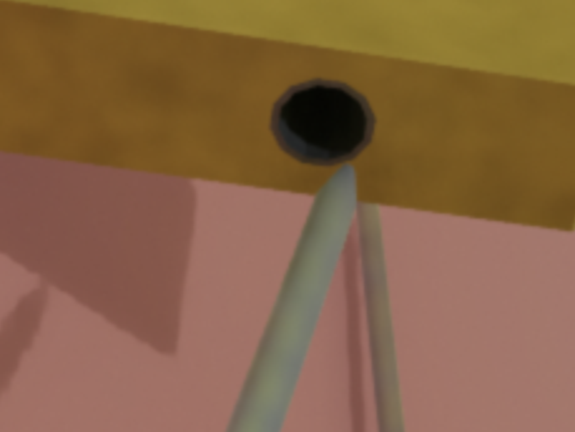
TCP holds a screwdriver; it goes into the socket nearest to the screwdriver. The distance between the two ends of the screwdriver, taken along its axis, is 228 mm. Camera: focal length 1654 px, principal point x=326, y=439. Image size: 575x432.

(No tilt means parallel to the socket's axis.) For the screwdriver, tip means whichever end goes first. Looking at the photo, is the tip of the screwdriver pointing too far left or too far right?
It's pointing too far right.
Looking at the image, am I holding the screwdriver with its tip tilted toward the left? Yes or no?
No
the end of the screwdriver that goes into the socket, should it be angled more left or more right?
left
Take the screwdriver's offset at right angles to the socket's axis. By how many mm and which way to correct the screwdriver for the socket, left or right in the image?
2.7 mm left
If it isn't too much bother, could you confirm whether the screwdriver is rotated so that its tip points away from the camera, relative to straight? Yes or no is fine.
Yes
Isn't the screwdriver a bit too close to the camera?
No
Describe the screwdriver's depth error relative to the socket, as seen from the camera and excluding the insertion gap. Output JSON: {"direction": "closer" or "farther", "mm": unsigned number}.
{"direction": "farther", "mm": 2.9}
